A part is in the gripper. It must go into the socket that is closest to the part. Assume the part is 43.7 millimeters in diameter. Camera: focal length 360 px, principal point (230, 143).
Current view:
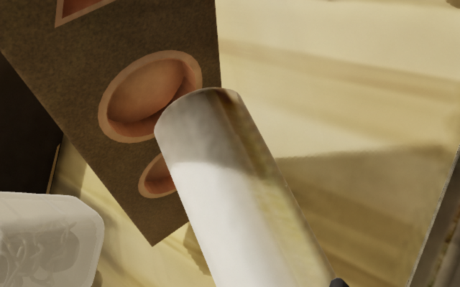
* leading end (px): (195, 111)
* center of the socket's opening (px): (154, 100)
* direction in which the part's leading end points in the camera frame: [-0.41, -0.84, 0.35]
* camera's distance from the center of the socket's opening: 17.9 cm
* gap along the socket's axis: 17.4 mm
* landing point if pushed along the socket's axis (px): (176, 89)
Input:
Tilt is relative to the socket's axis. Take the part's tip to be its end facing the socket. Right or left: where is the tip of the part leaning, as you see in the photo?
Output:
right
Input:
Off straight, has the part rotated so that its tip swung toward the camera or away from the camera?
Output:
Toward the camera
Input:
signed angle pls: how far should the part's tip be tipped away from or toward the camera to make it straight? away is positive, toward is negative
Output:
+5°
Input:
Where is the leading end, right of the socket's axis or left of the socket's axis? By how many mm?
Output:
right, 11.6 mm
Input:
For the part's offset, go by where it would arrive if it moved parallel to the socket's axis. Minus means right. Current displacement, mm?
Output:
-11.6 mm
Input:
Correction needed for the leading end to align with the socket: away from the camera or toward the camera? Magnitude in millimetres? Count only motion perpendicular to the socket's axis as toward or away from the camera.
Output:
toward, 4.0 mm
